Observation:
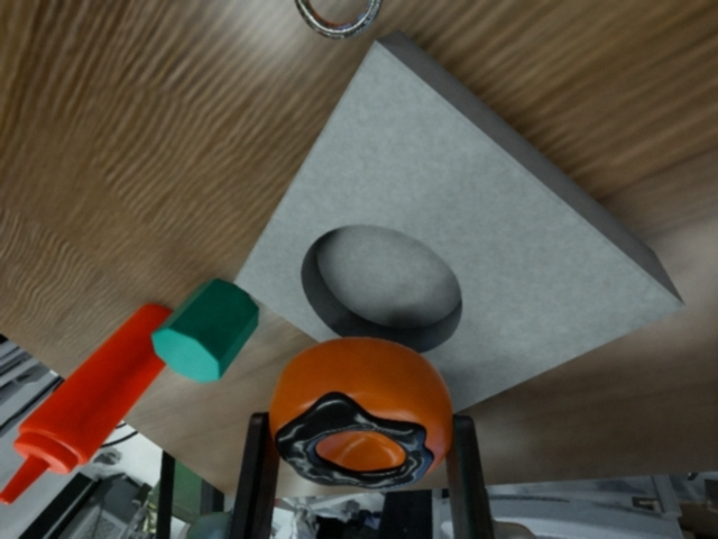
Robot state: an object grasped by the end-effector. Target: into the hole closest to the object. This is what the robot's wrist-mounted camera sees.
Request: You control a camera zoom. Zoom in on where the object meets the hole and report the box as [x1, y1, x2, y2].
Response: [180, 110, 600, 530]
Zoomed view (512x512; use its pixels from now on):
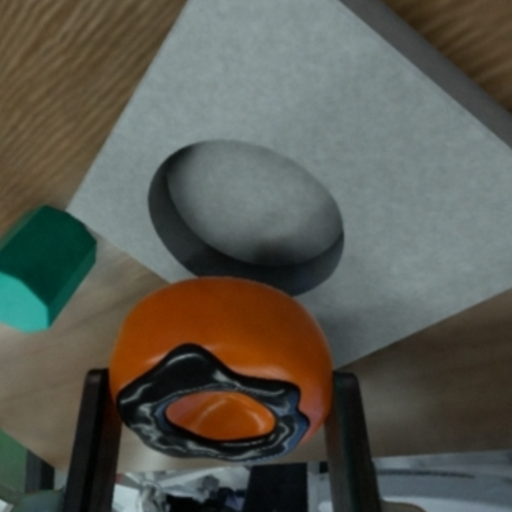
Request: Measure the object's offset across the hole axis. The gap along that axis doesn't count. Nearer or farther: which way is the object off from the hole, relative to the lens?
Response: Farther
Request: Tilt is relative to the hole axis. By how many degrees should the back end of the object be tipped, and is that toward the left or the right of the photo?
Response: 14.8°, toward the left.
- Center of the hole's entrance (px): x=241, y=228
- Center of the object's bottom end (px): x=223, y=335
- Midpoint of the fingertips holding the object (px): x=221, y=364
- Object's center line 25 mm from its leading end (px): x=221, y=420
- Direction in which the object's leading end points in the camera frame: [0.03, -0.61, 0.79]
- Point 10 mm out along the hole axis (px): x=232, y=250
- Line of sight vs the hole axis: 43.2 degrees
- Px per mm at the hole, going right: 3.2
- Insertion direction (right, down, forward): [0.29, -0.58, 0.76]
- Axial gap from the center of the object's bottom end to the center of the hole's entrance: 23.7 mm
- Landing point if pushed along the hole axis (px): x=242, y=277
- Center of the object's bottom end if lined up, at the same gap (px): x=219, y=285
